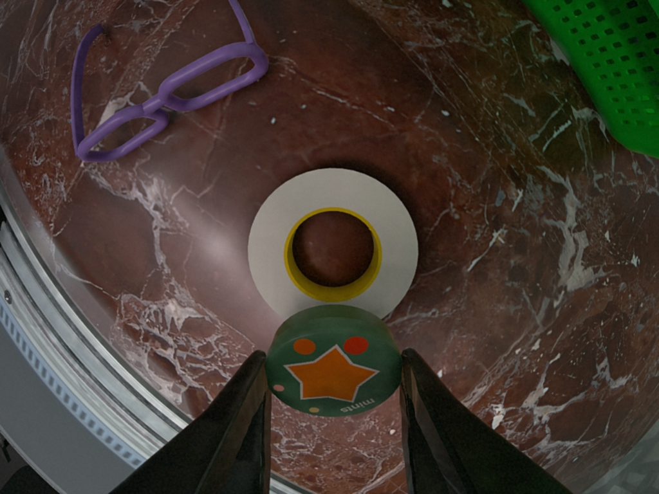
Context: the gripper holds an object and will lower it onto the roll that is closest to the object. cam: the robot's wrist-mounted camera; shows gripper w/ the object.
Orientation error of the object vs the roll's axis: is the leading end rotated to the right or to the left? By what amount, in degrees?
1.0° left
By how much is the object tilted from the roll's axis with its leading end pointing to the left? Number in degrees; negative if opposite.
+1.0
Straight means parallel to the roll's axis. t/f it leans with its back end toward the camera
false
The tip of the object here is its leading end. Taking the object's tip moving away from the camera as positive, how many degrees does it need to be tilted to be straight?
12.3°
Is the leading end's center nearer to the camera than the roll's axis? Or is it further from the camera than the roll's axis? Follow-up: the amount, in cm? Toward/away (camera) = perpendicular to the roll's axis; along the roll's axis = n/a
3.09 cm further
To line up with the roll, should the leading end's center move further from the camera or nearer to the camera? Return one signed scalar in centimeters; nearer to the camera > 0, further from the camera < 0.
+3.09
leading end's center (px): [333, 351]
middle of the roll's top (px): [332, 256]
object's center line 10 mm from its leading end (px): [333, 371]
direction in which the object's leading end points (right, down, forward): [0.00, -0.42, 0.91]
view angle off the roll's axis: 14.5°
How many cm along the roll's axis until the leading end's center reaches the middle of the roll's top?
Unclear from nearly end-on: roughly 1.40 to 2.70 cm. A side view would settle it.
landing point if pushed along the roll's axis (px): [333, 323]
